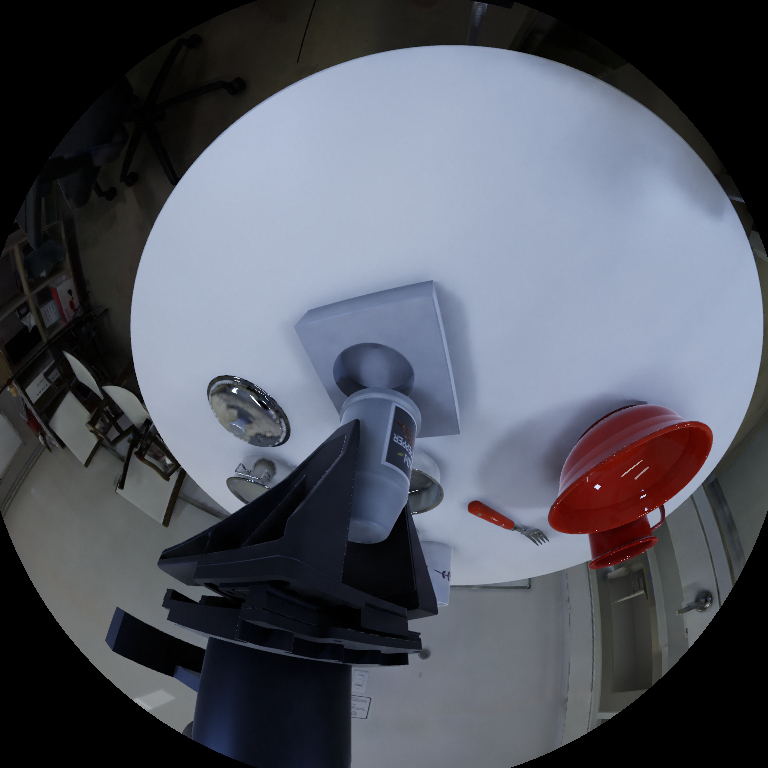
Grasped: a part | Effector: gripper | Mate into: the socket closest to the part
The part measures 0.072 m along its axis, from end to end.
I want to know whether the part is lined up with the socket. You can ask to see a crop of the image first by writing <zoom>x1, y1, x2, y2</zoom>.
<zoom>210, 270, 530, 590</zoom>
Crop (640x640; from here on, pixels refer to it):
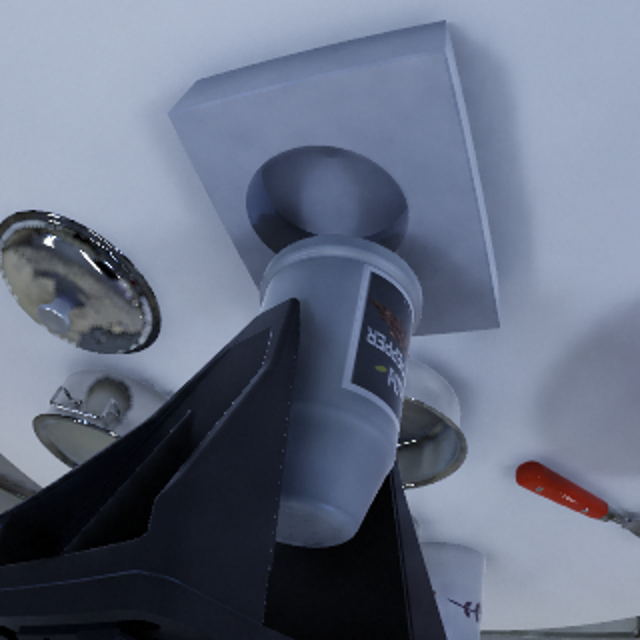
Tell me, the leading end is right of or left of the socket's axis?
Right
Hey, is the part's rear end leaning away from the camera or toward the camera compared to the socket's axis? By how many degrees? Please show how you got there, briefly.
Leading end at (341,295)
50 mm back along its center line: (308,440)
If it were straight, that would be at (305,446)
The difference has a component of 6.4 px toward the camera
At about 1.94 px/mm, that's 6.4 / 1.94 = 3.3 mm
Its rear end leans asin(3.3 / 50) = 4° that way, so its leading end points away from the camera
Answer: Toward, 4°
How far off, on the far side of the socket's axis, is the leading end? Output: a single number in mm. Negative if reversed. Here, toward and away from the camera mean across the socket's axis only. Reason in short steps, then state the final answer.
Leading end at (341,295), socket at (325,214)
Gap along the axis ≈ 14.7 mm
Pushed straight in, it lands at (349,261)
Its miss has a component of 38.5 px away from the camera
Scale that way ≈ 2.5 px/mm
Offset = 38.5 / 2.5 = 15.4 mm
Answer: 15.4
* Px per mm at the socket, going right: 3.4
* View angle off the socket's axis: 40°
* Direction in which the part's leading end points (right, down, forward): [0.14, -0.58, 0.80]
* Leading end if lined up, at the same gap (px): (315,247)
